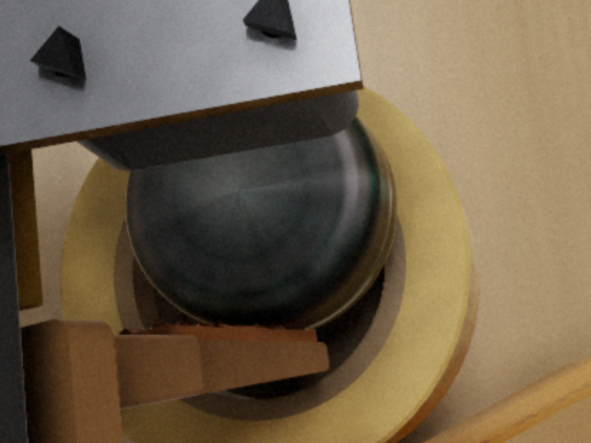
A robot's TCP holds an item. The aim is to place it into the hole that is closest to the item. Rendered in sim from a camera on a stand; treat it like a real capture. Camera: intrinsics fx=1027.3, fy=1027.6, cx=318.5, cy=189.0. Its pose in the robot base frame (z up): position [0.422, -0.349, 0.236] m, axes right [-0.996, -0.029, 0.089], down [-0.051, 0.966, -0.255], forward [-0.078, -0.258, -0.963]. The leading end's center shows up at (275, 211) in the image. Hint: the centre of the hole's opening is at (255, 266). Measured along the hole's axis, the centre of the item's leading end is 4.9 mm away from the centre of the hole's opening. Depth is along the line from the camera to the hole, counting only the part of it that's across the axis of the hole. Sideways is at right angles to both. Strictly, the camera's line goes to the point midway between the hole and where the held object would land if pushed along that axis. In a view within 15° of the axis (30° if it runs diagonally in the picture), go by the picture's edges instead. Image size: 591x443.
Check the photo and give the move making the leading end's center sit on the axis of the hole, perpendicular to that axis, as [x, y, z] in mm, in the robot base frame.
[4.0, 8.4, -1.8]
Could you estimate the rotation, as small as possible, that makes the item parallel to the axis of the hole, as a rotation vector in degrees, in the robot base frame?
[0, -4, 0]
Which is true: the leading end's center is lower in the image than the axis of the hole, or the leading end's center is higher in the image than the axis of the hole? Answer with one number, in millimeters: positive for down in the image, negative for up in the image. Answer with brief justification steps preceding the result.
Leading end at (275, 211), hole at (255, 266)
Gap along the axis ≈ 4.9 mm
Pushed straight in, it lands at (282, 216)
Its miss has a component of 56.5 px up in the image
Scale that way ≈ 5.94 px/mm
Offset = 56.5 / 5.94 = 9.5 mm
=> -9.5
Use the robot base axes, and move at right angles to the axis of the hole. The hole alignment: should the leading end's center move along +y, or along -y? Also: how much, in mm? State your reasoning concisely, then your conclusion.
Move down in the image ≈ 9.5 mm, along [0.45, 0.87, -0.20]
Move farther from the camera ≈ -0.3 mm, along [0.84, -0.49, -0.22]
y: 9.5 × 0.87 + -0.3 × -0.49 = 8.4 mm
=> +y, 8.4 mm
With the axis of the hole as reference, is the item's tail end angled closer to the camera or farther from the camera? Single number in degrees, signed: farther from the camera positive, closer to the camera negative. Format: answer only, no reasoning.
4
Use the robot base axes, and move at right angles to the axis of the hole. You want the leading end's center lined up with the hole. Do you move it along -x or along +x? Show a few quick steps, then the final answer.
Move down in the image ≈ 9.5 mm, along [0.45, 0.87, -0.20]
Move farther from the camera ≈ -0.3 mm, along [0.84, -0.49, -0.22]
x: 9.5 × 0.45 + -0.3 × 0.84 = 4.0 mm
=> +x
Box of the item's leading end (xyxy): [159, 91, 398, 337]
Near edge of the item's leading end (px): (381, 270)
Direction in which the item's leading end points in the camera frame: [0.28, 0.20, 0.94]
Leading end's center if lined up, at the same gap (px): (247, 262)
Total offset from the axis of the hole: 9.5 mm
